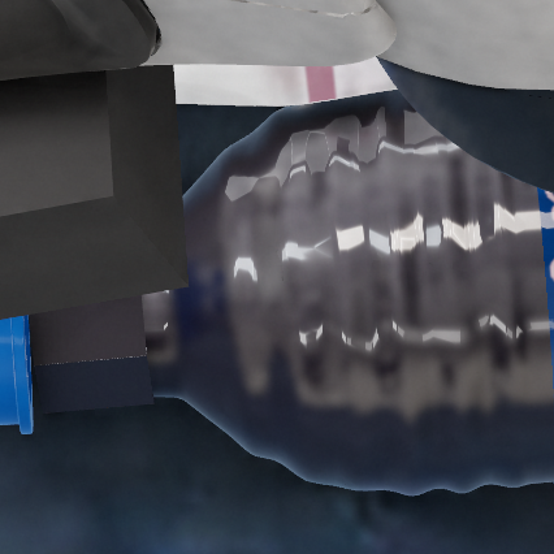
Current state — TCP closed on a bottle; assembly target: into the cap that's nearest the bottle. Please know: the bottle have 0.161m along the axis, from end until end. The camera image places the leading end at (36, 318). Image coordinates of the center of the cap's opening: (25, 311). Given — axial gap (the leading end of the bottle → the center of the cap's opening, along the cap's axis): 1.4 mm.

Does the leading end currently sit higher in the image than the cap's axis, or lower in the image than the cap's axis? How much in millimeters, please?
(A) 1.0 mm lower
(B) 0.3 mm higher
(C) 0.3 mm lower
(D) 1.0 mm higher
A
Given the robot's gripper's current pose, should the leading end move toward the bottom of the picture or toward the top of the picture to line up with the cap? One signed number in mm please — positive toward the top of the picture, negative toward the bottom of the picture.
1.0
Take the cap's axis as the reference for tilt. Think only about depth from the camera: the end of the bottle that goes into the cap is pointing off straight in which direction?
Away from the camera
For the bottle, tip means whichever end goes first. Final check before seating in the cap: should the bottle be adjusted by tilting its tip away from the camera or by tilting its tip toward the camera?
It should be adjusted by tilting its tip 3° toward the camera.
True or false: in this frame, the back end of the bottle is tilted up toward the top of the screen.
True
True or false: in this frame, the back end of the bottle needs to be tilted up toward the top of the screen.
False
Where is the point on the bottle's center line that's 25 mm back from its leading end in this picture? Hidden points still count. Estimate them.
(223, 302)
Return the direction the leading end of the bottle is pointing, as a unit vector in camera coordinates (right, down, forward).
[-1.00, 0.09, 0.00]
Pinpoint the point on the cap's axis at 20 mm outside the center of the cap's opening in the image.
(176, 302)
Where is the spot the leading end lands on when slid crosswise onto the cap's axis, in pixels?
(35, 310)
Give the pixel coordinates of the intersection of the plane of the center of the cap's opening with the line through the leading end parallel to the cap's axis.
(26, 318)
